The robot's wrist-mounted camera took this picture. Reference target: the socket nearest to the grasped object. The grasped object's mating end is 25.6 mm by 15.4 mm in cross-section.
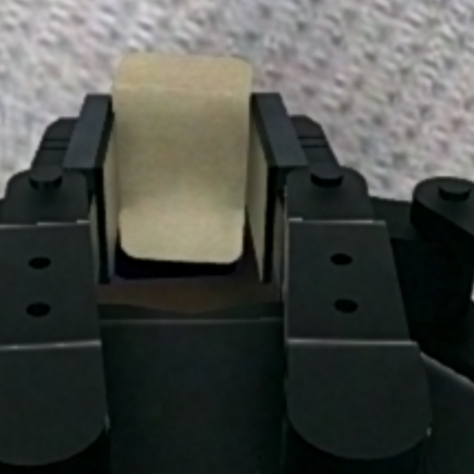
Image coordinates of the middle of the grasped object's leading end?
[182, 239]
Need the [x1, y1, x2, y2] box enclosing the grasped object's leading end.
[122, 214, 242, 266]
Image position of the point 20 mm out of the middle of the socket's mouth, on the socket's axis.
[173, 177]
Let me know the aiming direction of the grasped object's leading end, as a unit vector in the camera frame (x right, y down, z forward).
[0.00, 0.87, 0.49]
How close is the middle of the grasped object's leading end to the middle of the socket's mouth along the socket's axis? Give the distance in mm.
2.4 mm
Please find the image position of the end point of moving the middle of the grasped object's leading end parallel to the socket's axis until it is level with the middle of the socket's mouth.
[183, 247]
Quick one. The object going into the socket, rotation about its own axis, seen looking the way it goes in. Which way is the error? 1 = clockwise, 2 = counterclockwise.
1
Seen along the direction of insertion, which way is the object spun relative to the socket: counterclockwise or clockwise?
It's spun clockwise.
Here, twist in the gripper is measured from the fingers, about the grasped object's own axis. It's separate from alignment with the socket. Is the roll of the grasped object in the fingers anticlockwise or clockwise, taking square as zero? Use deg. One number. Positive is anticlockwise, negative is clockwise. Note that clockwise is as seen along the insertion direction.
-6.7
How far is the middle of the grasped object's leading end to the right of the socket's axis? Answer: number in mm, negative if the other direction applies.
1.7
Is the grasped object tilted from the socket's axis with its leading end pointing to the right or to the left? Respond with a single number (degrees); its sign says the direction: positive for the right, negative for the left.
-0.4
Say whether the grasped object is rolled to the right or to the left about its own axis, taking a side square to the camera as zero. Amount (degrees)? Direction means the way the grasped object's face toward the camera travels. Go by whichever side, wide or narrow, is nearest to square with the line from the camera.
6.1° left
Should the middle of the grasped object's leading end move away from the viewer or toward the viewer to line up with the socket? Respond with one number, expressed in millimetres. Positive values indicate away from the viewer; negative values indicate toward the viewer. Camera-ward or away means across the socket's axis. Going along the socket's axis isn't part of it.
-0.1
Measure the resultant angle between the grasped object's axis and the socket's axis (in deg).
1.9
